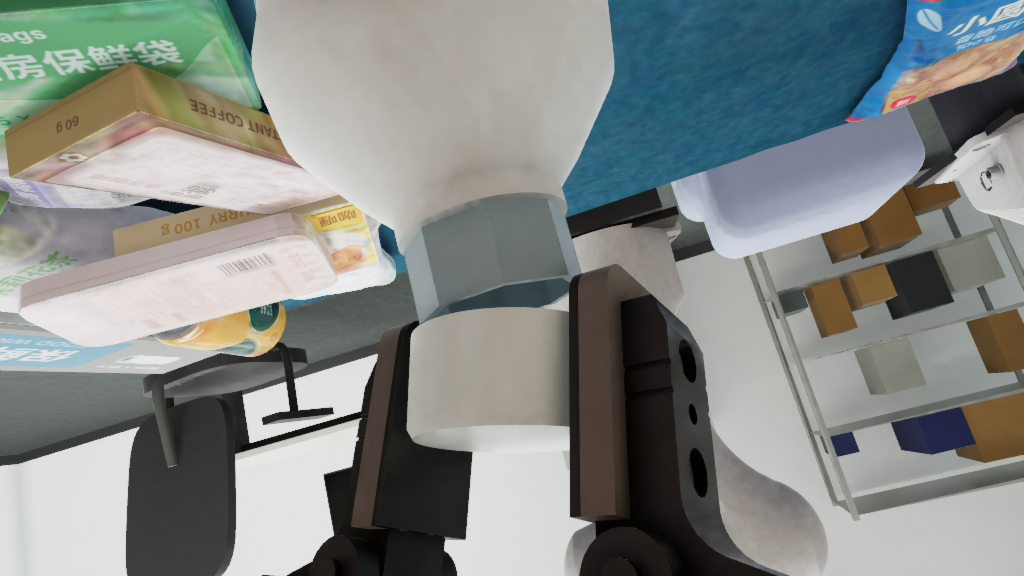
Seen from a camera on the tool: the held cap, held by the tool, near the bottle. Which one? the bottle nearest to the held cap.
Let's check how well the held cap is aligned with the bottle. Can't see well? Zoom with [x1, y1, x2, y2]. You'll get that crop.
[340, 210, 690, 560]
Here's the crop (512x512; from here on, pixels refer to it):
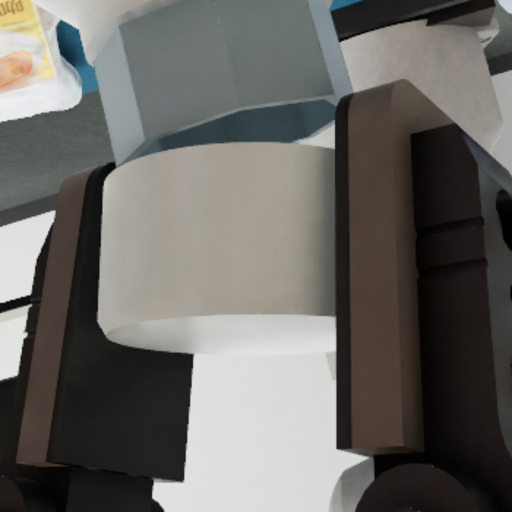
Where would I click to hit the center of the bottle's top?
(238, 138)
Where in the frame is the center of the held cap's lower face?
(252, 191)
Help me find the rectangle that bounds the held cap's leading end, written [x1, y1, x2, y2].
[104, 142, 401, 227]
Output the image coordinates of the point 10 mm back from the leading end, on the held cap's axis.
(253, 273)
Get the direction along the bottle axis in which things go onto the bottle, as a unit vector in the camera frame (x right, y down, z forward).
[-0.25, -0.94, 0.23]
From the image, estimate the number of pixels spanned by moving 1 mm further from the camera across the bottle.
1.7
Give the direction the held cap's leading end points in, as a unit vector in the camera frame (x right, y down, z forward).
[-0.01, -0.93, 0.36]
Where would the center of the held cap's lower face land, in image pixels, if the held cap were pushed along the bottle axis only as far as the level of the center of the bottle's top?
(239, 139)
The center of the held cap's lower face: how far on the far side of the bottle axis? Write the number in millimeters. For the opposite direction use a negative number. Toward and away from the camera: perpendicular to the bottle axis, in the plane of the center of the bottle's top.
+1
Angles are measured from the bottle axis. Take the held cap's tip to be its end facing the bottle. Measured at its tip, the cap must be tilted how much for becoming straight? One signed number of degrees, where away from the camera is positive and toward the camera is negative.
-8.5°
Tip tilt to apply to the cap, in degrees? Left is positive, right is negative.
+13.7°
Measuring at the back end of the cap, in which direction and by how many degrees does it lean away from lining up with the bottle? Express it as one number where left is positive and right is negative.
+13.7°
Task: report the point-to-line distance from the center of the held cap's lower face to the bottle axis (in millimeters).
1
